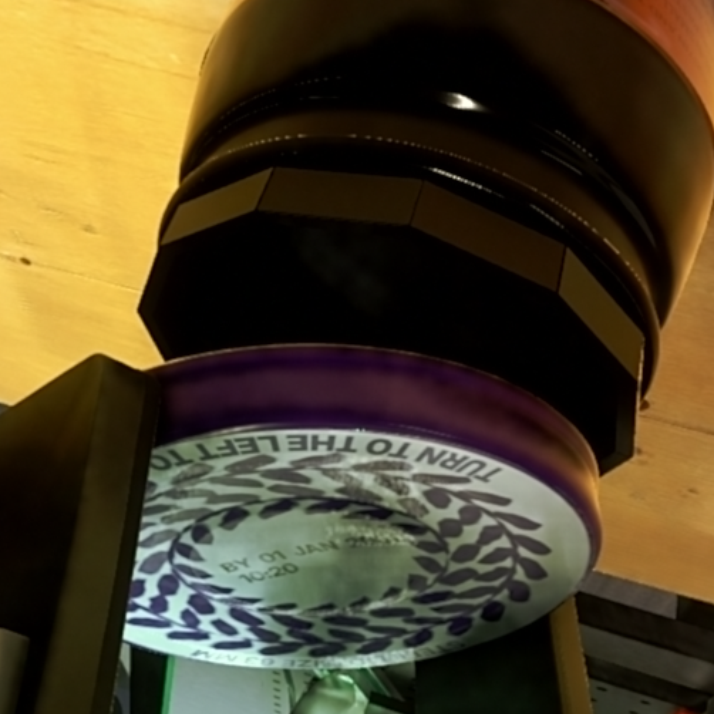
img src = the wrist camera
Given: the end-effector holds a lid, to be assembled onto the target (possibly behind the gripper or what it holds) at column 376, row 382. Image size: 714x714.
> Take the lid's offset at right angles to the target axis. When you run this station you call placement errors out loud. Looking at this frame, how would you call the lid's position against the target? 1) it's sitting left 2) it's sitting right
1

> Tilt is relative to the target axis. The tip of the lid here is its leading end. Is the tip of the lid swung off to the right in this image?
No.

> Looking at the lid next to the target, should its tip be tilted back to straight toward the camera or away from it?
Its tip should be tilted back toward the camera.

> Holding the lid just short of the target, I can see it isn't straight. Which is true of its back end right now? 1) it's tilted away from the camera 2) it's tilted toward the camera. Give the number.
2

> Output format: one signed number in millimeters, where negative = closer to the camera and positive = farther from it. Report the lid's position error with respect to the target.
12.1

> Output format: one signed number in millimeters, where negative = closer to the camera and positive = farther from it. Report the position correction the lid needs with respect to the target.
-12.1
